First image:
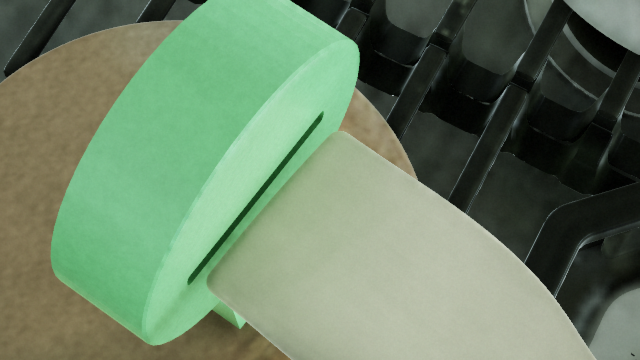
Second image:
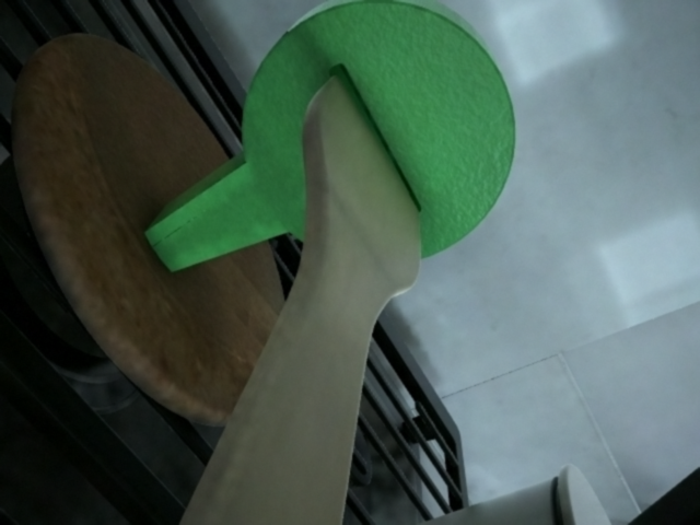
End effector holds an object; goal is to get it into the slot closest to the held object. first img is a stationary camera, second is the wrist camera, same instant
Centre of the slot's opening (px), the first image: (257, 196)
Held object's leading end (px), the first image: (268, 202)
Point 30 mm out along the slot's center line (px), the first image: (345, 256)
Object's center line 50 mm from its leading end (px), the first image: (412, 310)
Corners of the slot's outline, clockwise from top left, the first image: (324, 108), (323, 118), (187, 287), (186, 279)
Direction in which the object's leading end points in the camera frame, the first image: [-0.78, -0.58, 0.23]
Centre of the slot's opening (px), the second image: (376, 142)
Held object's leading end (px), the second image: (376, 146)
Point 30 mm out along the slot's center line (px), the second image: (371, 169)
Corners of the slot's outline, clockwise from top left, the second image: (326, 69), (342, 61), (423, 210), (408, 217)
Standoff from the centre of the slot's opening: 3.5 mm
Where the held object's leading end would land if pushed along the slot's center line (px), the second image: (377, 143)
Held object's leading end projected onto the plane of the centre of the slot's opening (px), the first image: (258, 195)
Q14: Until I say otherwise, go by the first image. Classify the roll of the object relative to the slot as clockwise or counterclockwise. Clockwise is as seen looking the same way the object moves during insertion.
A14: Counterclockwise
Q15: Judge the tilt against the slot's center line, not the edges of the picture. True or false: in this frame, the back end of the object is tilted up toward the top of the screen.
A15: False
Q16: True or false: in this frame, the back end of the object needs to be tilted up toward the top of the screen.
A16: True
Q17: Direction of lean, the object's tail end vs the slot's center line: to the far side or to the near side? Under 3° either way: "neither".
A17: neither
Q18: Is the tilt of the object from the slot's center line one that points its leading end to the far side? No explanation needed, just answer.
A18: Yes
